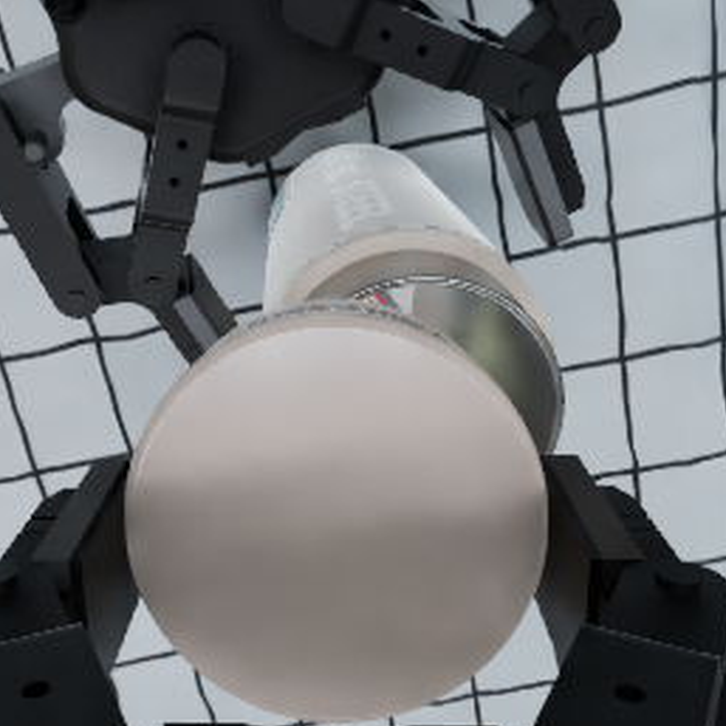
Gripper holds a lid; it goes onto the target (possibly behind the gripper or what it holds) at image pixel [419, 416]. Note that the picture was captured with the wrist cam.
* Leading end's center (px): (335, 478)
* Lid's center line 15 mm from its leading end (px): (334, 503)
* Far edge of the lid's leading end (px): (373, 645)
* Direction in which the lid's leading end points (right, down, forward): [0.06, -0.14, 0.99]
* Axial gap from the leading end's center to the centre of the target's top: 15.7 mm
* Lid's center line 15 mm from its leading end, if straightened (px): (339, 521)
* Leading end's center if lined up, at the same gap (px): (432, 452)
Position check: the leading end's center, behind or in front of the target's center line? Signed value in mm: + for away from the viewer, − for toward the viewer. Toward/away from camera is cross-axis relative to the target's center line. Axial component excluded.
1.0
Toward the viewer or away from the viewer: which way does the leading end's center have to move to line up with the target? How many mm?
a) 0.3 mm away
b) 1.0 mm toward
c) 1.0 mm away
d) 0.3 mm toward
b
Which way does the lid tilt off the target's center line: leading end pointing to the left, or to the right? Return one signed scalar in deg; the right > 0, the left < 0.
1
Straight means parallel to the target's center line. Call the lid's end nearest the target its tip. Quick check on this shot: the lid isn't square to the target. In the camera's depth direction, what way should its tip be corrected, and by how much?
Toward the camera, 12°
